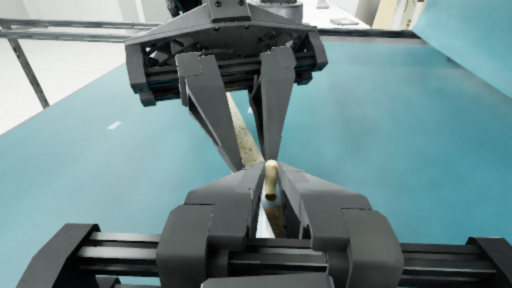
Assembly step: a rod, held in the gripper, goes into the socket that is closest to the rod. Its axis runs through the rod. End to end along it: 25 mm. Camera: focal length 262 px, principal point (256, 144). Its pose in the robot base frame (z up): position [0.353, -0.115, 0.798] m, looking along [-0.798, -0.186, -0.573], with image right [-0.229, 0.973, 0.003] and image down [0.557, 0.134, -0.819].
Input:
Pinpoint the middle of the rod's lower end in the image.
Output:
(270, 191)

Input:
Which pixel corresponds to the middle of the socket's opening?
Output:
(270, 196)

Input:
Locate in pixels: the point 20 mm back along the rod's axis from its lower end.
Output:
(271, 168)

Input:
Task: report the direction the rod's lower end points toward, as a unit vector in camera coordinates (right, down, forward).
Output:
[-0.01, 0.81, 0.59]

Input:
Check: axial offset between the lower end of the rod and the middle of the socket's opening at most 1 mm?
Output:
yes

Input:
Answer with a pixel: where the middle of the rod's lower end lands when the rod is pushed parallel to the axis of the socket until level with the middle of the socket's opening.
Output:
(270, 191)

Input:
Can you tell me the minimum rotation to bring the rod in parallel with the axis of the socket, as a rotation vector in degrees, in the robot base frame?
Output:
[0, -1, 0]

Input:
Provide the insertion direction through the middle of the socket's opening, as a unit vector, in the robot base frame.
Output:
[0.00, 0.00, -1.00]

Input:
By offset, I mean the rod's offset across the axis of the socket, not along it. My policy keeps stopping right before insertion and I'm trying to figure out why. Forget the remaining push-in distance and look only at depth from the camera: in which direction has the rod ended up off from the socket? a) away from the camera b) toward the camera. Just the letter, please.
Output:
a

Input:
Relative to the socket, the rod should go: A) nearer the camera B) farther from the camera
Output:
A

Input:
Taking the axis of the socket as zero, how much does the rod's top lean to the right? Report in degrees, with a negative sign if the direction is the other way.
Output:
0

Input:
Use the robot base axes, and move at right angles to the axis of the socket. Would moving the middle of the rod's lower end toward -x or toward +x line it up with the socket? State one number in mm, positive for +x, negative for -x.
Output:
+4.7

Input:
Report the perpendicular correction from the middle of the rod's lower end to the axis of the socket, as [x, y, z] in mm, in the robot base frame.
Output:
[4.7, 1.3, 0.0]
